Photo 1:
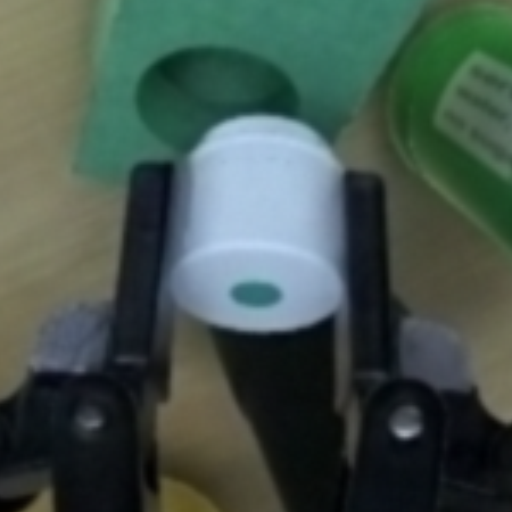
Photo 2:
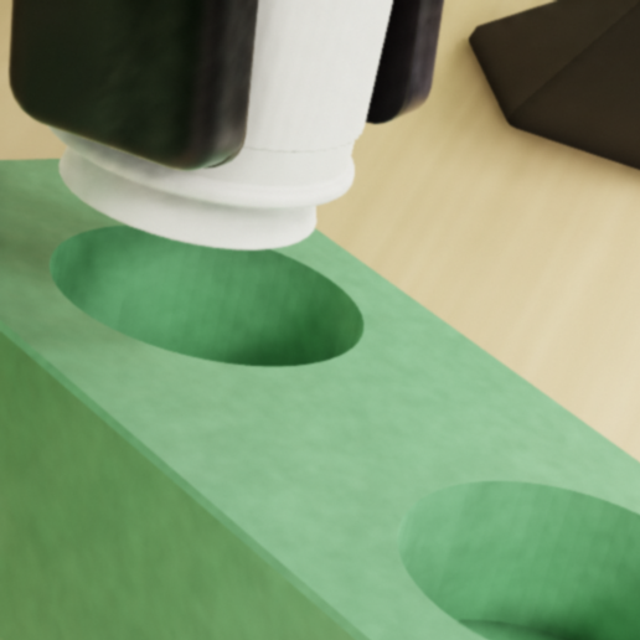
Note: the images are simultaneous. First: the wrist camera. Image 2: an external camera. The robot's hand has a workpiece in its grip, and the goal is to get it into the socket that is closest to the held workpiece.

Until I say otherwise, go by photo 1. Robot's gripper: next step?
Move the workpiece 10 mm left and 2 mm farther from the camera. Then push it straight in.
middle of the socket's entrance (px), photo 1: (217, 107)
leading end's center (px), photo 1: (264, 161)
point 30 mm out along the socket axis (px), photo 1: (202, 231)
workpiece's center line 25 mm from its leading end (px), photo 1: (257, 275)
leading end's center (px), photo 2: (190, 194)
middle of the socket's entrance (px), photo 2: (211, 292)
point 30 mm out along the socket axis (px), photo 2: (267, 34)
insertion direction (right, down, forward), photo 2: [-0.32, 0.85, 0.42]
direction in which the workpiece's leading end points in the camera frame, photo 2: [-0.32, 0.85, 0.42]
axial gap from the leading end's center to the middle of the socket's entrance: 14 mm
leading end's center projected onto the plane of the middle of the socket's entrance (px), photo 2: (164, 318)
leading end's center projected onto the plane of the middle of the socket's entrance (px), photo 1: (267, 105)
